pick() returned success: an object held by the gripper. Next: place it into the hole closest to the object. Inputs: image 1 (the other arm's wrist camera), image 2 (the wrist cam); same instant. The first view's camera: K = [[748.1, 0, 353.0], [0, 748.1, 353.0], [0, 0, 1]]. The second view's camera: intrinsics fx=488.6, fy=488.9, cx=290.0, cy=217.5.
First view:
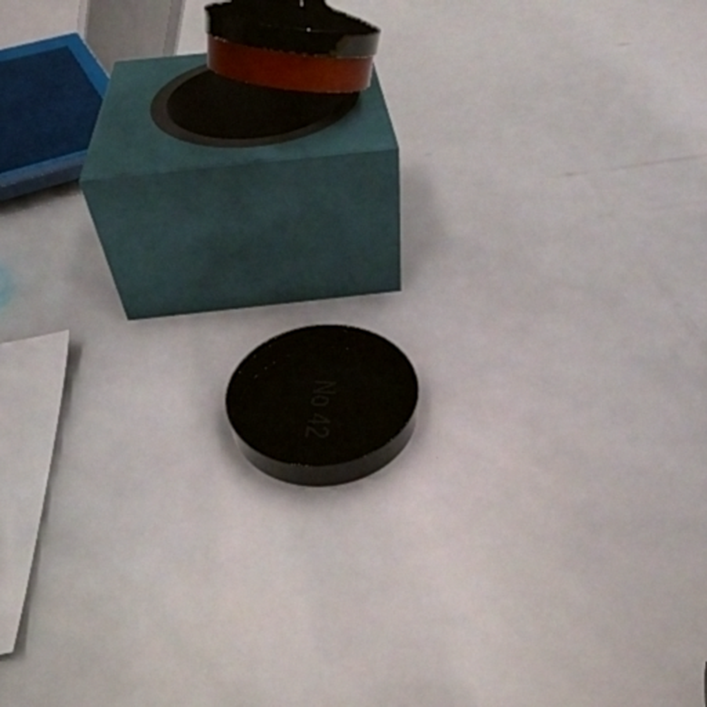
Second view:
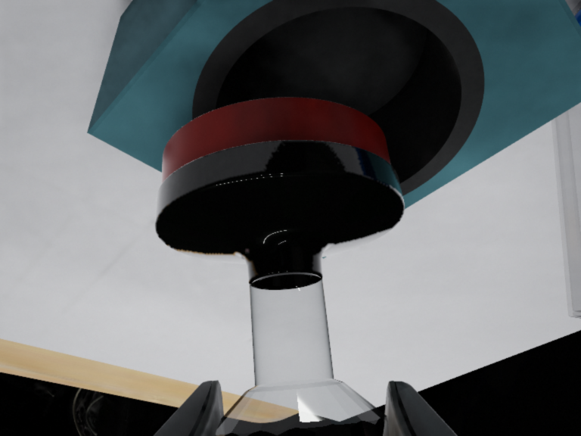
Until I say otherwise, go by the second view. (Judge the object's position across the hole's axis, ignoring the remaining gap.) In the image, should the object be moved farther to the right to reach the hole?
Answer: Yes

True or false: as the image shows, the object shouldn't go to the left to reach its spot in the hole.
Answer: True

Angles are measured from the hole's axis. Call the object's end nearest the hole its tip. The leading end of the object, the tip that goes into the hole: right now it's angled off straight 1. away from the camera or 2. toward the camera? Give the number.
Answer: 2

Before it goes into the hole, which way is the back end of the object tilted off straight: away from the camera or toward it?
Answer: The back end is tilted 18° away from the camera.

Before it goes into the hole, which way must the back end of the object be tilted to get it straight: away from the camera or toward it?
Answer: The back end must be tilted 18° toward the camera.
